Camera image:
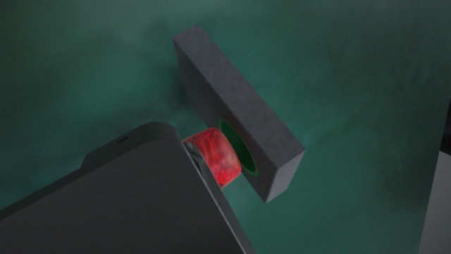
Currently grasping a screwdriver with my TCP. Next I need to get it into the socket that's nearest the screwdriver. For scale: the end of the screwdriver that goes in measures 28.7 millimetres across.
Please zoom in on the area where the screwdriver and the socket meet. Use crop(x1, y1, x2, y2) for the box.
crop(180, 100, 310, 230)
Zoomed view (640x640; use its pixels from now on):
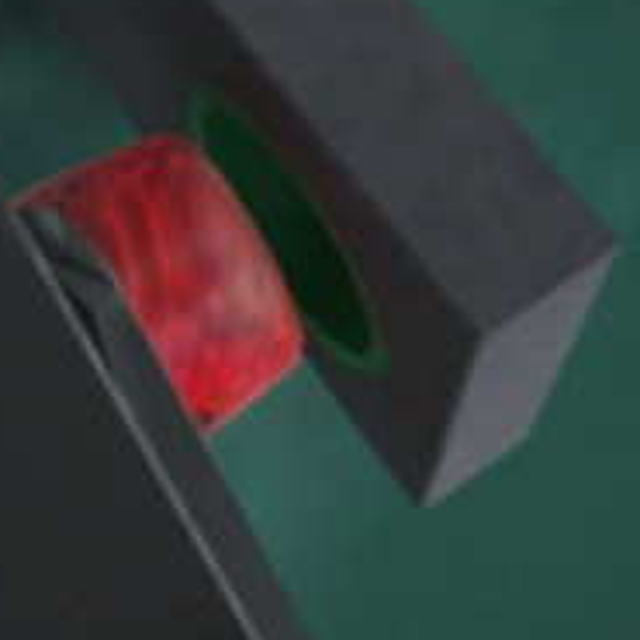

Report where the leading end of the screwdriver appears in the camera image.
(244,239)

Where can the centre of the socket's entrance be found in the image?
(283,232)

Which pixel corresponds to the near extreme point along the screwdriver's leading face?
(261,227)

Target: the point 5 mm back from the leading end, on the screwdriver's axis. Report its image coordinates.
(201,264)

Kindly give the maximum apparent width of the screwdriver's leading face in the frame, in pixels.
257 px

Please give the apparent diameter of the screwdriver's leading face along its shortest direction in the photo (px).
39 px

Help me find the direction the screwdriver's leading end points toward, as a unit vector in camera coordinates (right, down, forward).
[0.86, -0.49, 0.17]

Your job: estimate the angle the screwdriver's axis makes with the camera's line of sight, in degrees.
81 degrees

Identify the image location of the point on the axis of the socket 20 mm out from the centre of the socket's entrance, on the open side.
(129,333)

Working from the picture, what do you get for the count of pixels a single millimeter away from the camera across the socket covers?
2.2

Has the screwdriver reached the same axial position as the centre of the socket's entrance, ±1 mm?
no

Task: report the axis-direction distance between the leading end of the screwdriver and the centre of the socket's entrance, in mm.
7 mm

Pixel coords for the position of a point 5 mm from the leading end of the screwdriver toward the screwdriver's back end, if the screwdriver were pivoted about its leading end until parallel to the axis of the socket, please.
(202,266)

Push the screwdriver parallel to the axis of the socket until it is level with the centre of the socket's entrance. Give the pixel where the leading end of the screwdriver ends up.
(304,200)

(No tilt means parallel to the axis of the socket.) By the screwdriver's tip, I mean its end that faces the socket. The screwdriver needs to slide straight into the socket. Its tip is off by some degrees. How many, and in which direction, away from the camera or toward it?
4 degrees, toward the camera.

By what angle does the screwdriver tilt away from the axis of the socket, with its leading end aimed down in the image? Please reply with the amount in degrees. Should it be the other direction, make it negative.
3

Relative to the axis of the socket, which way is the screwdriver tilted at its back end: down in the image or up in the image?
up

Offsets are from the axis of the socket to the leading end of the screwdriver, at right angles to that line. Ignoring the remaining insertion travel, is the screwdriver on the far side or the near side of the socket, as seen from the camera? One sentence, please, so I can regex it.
It is on the near side.

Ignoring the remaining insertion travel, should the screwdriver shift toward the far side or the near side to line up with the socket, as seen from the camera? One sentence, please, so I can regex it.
It should shift toward the far side.
